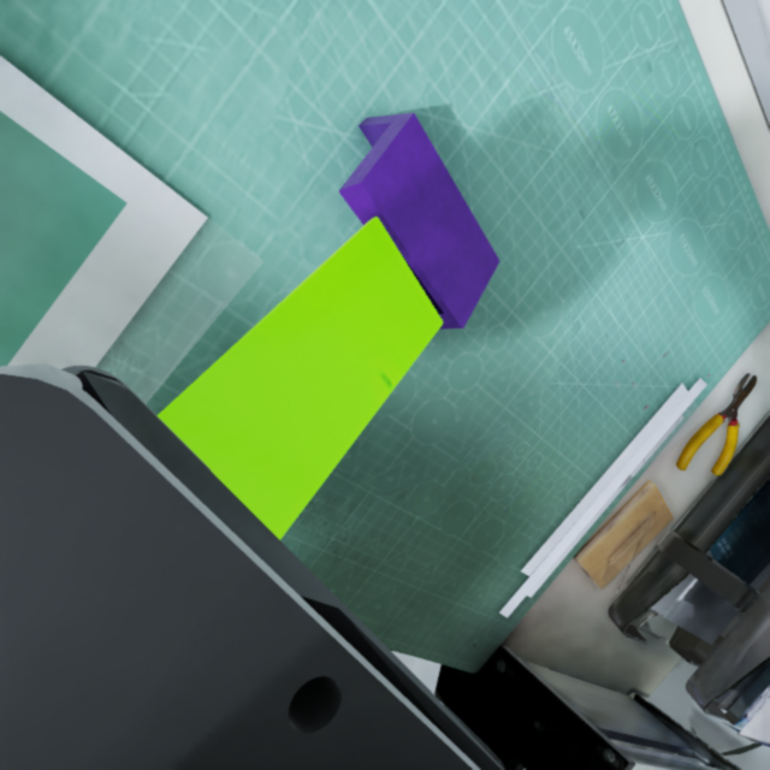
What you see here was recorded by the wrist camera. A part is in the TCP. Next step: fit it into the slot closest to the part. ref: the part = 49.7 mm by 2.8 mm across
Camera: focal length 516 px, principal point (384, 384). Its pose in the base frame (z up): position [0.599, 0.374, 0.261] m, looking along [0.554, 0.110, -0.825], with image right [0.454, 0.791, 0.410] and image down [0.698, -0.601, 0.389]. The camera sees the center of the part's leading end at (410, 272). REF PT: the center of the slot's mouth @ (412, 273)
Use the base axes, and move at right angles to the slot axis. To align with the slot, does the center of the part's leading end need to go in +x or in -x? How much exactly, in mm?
+x, 10.4 mm

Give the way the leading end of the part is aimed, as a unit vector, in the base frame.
[0.08, 0.86, -0.50]

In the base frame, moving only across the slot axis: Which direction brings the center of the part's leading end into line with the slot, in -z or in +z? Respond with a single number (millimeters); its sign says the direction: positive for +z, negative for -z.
-11.8

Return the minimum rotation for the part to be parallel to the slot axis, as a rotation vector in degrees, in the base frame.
[4, 6, 10]

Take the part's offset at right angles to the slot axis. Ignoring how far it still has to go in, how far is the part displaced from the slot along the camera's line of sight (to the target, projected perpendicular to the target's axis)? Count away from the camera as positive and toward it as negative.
-16.3 mm

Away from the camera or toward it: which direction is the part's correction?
Away from the camera.

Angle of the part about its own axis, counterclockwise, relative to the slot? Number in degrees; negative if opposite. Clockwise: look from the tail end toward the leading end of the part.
6

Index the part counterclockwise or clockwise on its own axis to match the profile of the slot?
clockwise

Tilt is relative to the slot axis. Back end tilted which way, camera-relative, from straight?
Toward the camera.

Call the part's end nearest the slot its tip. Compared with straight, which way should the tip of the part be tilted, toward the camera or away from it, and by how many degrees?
Toward the camera, 10°

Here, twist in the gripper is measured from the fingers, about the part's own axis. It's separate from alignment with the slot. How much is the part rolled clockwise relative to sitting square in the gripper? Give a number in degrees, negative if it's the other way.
1

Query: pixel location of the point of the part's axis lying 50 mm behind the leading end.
(337, 353)

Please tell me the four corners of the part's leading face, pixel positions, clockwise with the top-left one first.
(373, 218), (378, 216), (443, 321), (438, 323)

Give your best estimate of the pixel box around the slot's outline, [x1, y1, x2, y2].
[375, 226, 444, 314]

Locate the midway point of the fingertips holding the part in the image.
(125, 587)

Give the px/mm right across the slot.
2.4

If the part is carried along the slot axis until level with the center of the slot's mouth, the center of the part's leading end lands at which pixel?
(423, 251)

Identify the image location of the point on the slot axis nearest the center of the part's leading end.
(399, 293)

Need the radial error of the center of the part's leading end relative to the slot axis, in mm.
16.3 mm
